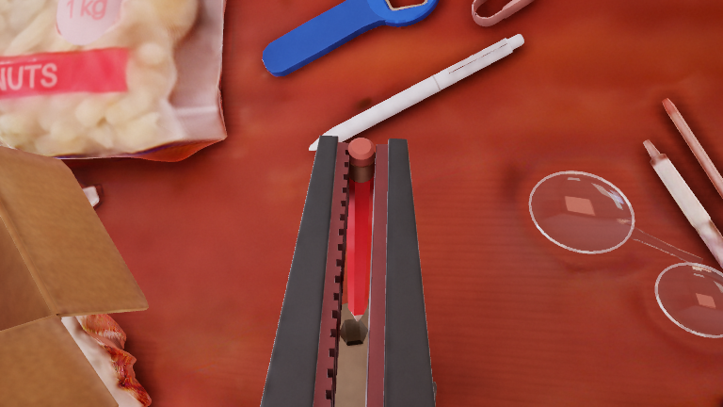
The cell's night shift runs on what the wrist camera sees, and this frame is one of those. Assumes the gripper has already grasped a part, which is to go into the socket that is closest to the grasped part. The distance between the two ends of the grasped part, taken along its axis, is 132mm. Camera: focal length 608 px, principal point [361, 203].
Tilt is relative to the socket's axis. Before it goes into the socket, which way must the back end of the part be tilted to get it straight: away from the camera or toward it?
The back end must be tilted 3° toward the camera.
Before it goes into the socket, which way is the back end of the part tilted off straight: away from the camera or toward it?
The back end is tilted 3° away from the camera.
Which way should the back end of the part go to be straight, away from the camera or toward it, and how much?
Toward the camera, 3 degrees.
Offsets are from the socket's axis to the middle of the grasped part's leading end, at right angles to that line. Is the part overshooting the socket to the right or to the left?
right
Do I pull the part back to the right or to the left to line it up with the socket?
left
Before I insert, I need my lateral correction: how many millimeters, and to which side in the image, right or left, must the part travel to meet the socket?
2.1 mm, left
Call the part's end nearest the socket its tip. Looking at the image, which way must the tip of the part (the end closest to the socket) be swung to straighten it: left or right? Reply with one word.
right
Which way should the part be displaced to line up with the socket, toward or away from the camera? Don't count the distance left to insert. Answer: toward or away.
toward
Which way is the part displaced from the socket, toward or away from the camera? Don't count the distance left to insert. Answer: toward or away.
away
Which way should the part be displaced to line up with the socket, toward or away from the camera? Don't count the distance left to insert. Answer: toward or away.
toward
